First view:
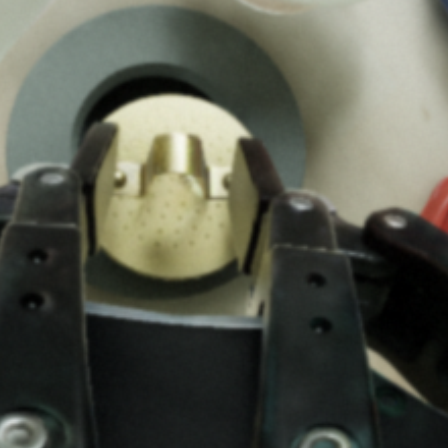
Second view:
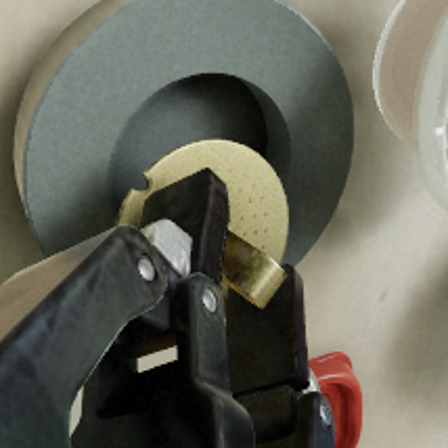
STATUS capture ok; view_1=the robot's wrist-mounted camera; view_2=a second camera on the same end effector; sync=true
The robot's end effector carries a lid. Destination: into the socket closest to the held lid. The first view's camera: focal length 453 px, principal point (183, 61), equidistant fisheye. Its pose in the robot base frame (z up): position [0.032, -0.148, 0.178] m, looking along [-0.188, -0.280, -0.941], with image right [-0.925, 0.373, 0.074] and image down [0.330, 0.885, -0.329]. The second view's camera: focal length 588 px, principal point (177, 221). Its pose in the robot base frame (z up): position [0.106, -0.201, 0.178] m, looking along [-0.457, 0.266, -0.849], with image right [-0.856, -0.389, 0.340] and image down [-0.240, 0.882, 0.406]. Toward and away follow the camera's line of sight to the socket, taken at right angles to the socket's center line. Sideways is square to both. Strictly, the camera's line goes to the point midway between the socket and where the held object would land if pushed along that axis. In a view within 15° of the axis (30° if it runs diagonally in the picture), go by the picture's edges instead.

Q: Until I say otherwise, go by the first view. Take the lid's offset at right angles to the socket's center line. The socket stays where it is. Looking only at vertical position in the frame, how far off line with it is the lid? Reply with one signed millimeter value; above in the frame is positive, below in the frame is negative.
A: -14.6 mm
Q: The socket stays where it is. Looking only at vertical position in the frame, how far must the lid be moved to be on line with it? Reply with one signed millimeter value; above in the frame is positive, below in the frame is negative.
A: +14.6 mm
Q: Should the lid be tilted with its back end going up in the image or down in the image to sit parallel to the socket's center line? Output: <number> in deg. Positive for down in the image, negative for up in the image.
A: 13
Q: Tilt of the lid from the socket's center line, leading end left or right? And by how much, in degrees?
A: left, 1°
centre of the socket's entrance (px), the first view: (156, 145)
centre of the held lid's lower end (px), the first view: (173, 184)
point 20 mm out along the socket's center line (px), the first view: (157, 135)
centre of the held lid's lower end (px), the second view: (202, 241)
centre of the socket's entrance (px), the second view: (203, 173)
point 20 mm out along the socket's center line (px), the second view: (231, 197)
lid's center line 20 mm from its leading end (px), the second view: (243, 263)
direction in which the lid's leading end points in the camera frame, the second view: [-0.49, -0.24, 0.84]
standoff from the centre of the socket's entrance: 17.7 mm
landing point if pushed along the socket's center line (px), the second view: (181, 217)
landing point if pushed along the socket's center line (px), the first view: (170, 187)
